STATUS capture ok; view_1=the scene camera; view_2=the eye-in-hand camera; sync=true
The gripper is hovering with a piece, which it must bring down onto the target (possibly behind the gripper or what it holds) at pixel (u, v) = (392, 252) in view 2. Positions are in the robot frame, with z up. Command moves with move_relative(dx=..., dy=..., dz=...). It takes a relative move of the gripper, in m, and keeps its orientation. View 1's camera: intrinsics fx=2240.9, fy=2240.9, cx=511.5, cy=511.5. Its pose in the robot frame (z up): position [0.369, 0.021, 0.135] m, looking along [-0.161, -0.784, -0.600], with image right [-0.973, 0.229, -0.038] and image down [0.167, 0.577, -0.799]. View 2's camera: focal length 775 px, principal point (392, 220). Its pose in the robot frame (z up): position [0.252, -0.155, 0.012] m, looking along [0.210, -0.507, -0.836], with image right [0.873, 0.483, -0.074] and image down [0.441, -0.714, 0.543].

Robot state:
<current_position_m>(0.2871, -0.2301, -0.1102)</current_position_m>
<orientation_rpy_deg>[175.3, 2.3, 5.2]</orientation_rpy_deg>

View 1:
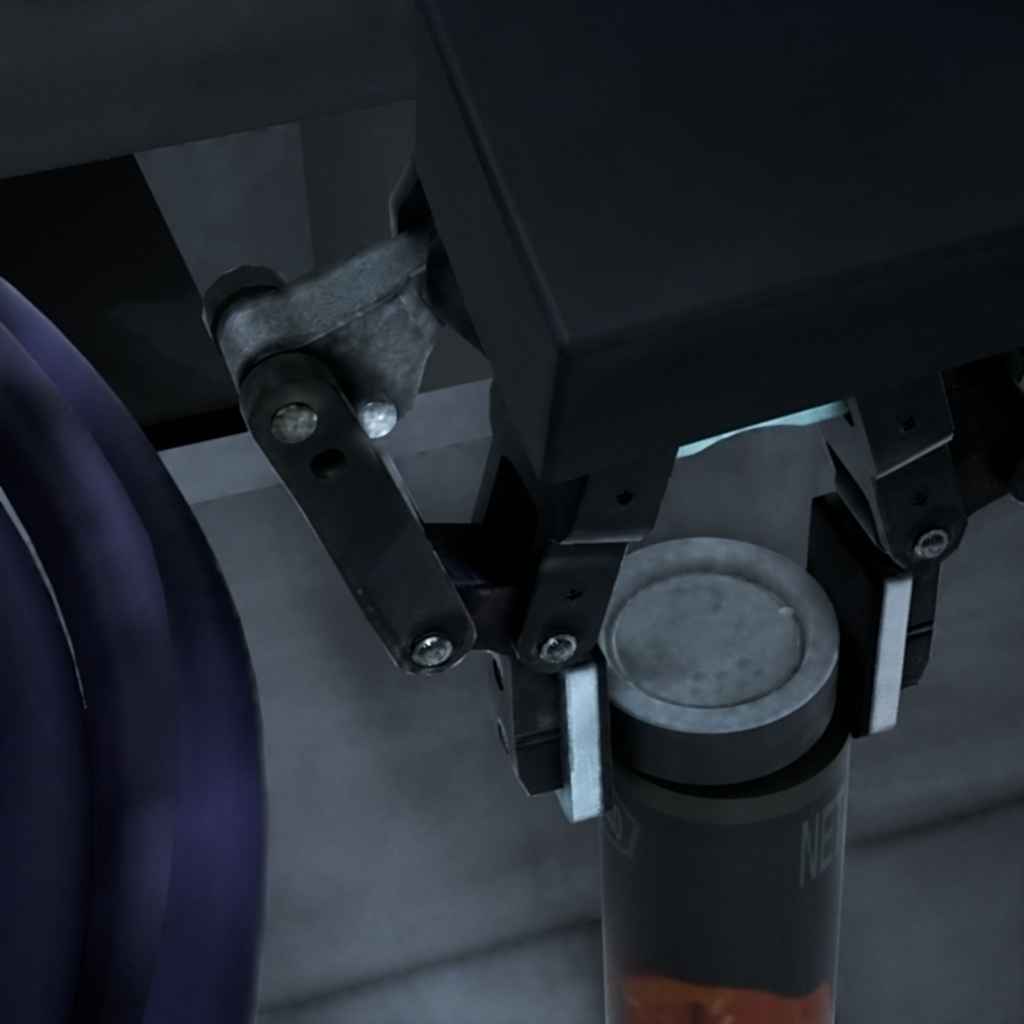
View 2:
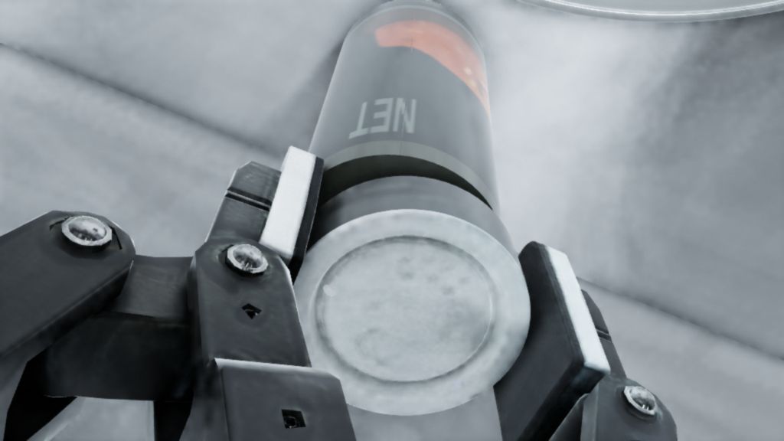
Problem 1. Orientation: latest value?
[175.3, 2.3, 5.2]
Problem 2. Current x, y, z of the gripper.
(0.2871, -0.2301, -0.1102)
